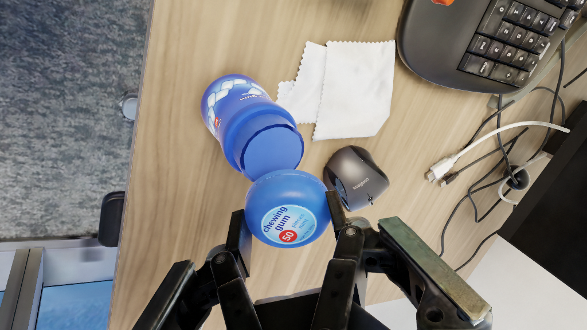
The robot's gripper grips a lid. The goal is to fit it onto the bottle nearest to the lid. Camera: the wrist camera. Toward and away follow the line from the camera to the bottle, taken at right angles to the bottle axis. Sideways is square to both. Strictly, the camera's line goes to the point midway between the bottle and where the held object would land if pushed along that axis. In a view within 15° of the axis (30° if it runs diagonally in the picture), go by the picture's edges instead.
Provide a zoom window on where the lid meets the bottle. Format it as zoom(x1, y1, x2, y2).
zoom(160, 100, 350, 290)
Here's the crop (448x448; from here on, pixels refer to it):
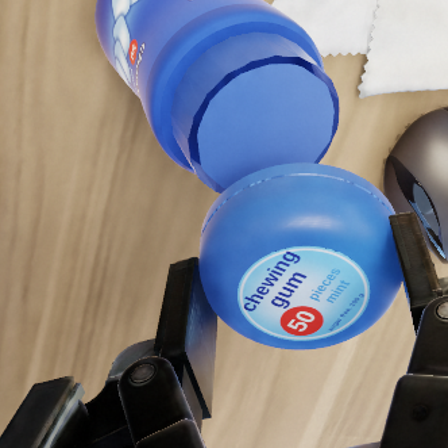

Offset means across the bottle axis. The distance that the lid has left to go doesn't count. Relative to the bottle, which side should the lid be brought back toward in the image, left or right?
Right

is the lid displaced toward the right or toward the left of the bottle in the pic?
toward the left

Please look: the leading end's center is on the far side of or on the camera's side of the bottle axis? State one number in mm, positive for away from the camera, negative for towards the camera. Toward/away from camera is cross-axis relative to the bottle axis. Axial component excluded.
16

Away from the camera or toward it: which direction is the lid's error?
Away from the camera.

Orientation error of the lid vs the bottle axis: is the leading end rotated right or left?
Right
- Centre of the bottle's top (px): (268, 131)
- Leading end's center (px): (300, 240)
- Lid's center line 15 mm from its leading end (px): (302, 279)
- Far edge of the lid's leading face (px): (342, 303)
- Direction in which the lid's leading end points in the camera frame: [-0.05, -0.57, 0.82]
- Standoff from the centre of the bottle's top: 27 mm
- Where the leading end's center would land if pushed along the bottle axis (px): (263, 188)
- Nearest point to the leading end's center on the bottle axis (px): (307, 181)
